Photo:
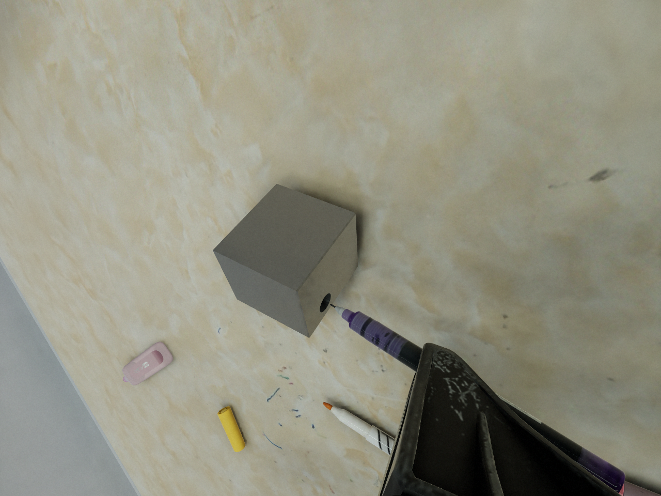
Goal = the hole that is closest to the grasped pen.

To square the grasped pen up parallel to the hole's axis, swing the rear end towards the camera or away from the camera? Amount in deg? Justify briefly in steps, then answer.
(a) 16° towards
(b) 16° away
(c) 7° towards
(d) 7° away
If it were straight, the grasped pen would be seen about 71° from end-on
It's seen about 64° from end-on
Its rear end leans 71 - 64 = 7° towards the camera, so its leading end points away from the camera
Final answer: d
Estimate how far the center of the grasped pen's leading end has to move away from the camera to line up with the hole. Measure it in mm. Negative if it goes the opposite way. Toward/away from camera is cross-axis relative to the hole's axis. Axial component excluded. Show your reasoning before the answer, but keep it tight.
Leading end at (330, 304), hole at (325, 302)
Gap along the axis ≈ 5.5 mm
Pushed straight in, it lands at (320, 299)
Its miss has a component of 5.8 px towards the camera
Scale that way ≈ 0.7 px/mm
Offset = 5.8 / 0.7 = 8.3 mm
Final answer: +8.3
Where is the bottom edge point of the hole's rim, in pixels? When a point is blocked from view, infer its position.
(320, 312)
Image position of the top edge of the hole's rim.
(329, 293)
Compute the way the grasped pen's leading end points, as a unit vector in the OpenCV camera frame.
[-0.77, -0.41, 0.49]
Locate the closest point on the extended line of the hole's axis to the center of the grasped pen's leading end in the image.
(334, 307)
